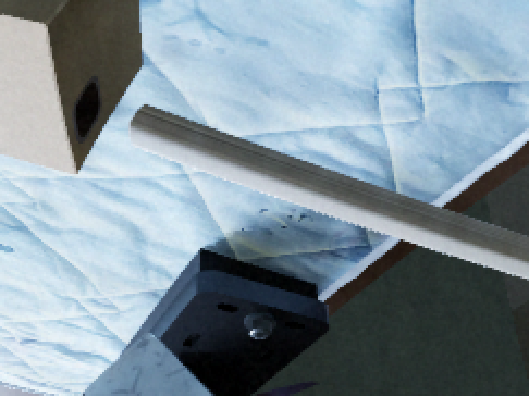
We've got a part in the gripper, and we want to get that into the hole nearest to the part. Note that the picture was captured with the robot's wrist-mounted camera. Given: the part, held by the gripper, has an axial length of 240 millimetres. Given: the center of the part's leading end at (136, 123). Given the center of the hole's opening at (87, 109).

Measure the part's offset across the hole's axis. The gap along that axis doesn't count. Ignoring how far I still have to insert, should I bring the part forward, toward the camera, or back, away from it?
I should bring it back.
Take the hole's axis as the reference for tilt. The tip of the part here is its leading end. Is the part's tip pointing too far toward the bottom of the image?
No
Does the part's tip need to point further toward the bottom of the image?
Yes
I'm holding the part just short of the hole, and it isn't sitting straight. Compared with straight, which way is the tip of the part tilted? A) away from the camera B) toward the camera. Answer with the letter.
A
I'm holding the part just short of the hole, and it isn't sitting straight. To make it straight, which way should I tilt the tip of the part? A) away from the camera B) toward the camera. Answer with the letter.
B
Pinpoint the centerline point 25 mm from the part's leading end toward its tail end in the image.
(242, 162)
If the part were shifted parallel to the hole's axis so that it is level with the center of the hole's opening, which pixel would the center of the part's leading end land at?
(78, 109)
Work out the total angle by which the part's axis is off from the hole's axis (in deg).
6.0
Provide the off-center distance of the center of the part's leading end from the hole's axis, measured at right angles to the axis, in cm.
0.4
